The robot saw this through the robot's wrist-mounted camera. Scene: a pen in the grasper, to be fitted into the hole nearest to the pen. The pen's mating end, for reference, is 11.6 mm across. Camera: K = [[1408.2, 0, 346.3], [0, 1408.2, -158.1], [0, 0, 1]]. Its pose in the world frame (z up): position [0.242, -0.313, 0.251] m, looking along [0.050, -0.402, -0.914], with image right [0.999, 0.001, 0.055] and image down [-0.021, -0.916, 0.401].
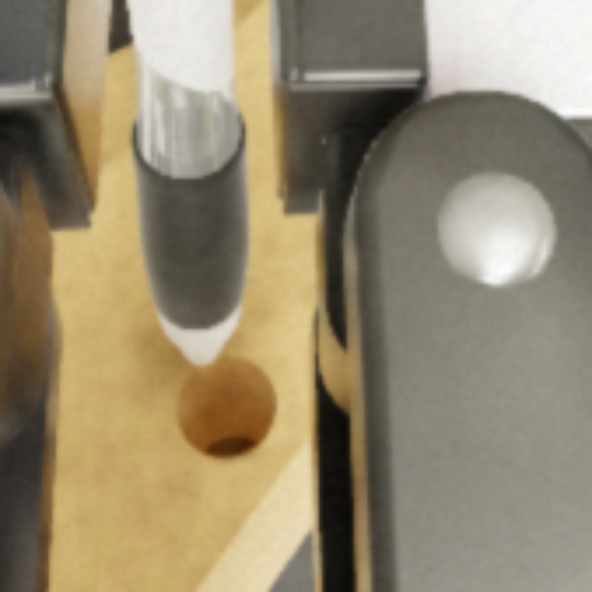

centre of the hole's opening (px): (226, 406)
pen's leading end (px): (202, 350)
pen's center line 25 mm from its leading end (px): (196, 261)
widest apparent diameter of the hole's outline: 104 px
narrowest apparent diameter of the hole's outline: 98 px
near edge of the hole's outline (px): (232, 457)
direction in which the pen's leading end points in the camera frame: [-0.05, 0.67, 0.74]
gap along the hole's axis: 0.8 mm
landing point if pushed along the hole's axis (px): (202, 353)
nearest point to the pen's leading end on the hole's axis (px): (226, 403)
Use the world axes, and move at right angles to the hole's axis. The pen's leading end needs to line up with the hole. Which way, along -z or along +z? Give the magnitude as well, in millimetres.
6.1 mm +z
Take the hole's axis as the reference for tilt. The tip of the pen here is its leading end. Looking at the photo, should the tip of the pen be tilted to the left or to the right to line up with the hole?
To the right.
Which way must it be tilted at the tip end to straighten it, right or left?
right
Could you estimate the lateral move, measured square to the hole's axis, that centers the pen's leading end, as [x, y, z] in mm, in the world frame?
[3.0, -2.7, 6.1]
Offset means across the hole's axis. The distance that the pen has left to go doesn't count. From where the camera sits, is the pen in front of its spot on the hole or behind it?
behind
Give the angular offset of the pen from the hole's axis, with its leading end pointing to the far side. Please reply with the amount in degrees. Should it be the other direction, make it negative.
1
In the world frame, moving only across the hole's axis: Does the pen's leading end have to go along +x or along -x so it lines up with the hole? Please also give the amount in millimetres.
3.0 mm +x
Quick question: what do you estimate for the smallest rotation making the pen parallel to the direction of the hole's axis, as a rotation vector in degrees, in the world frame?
[-1, -1, 1]
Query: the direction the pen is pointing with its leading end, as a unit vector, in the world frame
[-0.03, -0.91, -0.42]
